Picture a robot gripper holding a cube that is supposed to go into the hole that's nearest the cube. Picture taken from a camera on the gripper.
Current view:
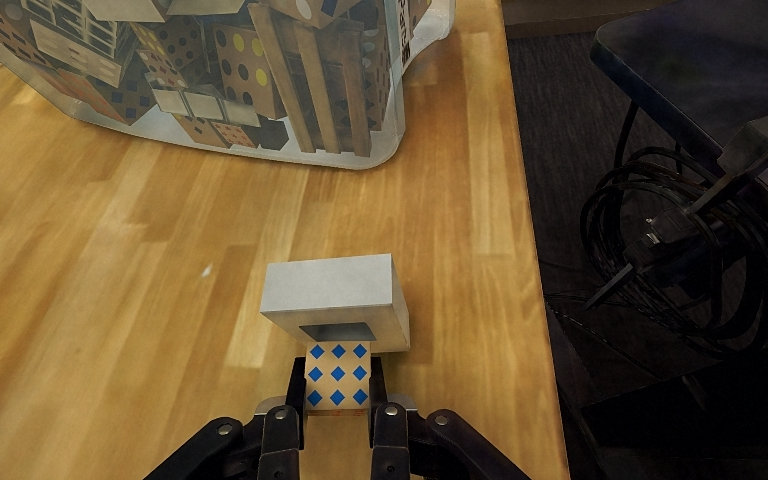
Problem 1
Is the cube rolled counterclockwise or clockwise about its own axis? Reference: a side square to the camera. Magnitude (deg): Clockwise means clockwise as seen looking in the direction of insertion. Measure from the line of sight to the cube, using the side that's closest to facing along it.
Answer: counterclockwise, 1°
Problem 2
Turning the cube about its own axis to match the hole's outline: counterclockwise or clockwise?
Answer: counterclockwise
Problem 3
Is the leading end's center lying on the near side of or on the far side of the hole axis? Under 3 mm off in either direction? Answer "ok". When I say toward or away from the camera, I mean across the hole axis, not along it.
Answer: ok
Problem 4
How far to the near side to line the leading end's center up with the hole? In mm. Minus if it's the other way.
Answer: 0.1
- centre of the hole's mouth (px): (340, 333)
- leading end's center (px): (339, 347)
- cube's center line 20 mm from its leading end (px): (337, 389)
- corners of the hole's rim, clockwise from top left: (297, 325), (365, 321), (377, 340), (318, 343)
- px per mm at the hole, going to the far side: 0.5
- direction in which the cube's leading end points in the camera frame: [-0.01, -0.86, 0.50]
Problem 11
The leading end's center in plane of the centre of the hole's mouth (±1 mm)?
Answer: no
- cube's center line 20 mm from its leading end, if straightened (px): (337, 389)
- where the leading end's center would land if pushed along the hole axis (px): (340, 333)
